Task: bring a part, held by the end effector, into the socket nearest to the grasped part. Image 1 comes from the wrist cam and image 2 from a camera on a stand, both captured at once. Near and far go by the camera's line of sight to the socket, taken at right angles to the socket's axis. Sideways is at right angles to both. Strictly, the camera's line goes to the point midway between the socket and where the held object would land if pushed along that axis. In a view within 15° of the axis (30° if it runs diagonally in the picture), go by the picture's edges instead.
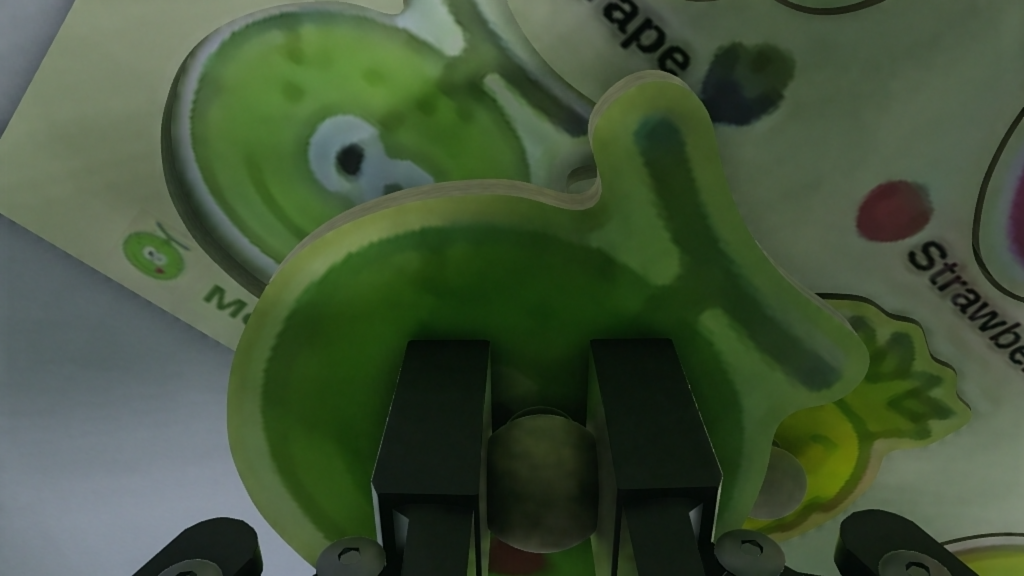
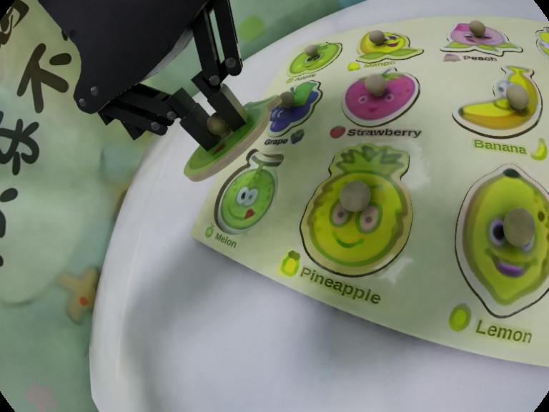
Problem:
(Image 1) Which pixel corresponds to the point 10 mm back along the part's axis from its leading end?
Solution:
(544,446)
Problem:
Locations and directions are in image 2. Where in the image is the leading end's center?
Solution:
(233,135)
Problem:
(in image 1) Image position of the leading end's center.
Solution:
(541,383)
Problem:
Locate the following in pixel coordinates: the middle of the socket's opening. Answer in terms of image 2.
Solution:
(246,186)
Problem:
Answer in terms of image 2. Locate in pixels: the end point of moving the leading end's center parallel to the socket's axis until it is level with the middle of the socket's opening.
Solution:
(273,171)
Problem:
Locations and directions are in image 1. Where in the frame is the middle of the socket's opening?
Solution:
(389,169)
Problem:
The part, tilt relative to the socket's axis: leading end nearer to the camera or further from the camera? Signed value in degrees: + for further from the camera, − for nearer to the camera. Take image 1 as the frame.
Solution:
13
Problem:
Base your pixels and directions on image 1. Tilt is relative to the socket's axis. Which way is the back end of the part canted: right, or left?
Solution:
It's canted right.
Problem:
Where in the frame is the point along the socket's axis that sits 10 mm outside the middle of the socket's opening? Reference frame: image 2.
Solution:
(235,179)
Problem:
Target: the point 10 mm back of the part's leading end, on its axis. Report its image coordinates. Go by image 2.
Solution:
(221,120)
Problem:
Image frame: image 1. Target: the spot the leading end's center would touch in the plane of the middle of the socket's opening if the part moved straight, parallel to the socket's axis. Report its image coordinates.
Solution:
(552,189)
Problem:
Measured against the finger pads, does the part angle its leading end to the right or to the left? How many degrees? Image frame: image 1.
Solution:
0°
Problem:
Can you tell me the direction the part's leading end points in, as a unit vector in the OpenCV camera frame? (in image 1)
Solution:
[0.00, -0.45, 0.89]
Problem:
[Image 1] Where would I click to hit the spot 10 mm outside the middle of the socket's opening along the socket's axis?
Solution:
(374,212)
